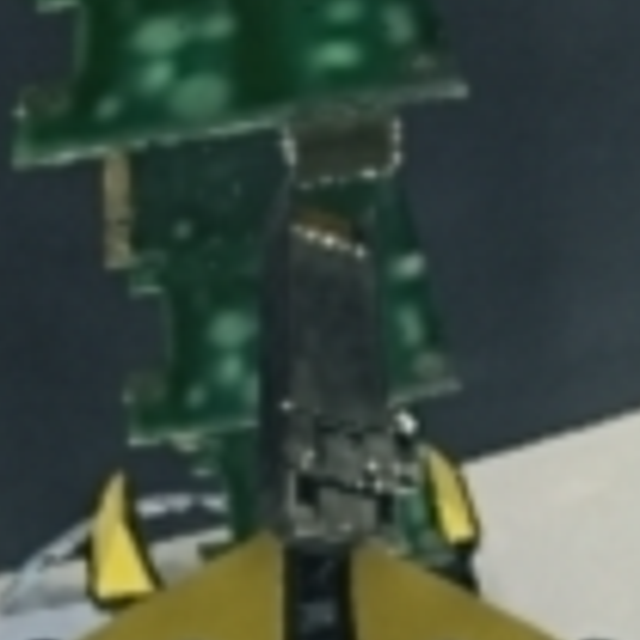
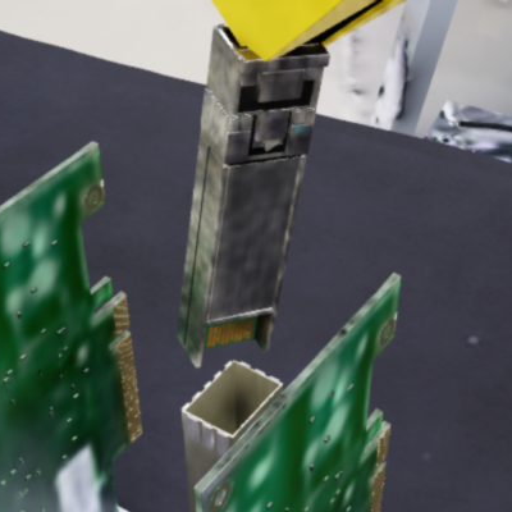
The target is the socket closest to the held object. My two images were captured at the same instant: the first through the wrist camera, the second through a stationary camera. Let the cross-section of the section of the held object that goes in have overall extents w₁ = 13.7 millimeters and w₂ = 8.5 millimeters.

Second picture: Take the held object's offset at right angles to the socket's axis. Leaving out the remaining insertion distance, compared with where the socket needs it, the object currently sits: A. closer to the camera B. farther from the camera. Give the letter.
B
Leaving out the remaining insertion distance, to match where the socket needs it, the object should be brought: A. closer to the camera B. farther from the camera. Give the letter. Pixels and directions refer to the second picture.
A
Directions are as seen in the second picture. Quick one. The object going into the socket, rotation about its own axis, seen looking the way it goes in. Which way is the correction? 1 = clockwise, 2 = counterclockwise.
2
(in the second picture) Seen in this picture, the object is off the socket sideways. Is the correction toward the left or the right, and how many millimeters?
Toward the right, 1.5 mm
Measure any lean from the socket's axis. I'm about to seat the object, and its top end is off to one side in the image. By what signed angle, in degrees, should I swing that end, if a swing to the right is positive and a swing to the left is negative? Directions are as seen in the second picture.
-8°
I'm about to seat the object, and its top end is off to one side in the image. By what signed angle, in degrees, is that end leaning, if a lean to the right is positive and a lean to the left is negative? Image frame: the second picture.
8°
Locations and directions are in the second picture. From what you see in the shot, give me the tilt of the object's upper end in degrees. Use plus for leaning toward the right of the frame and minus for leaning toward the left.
8°
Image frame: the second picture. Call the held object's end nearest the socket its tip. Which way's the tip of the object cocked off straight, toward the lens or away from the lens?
Toward
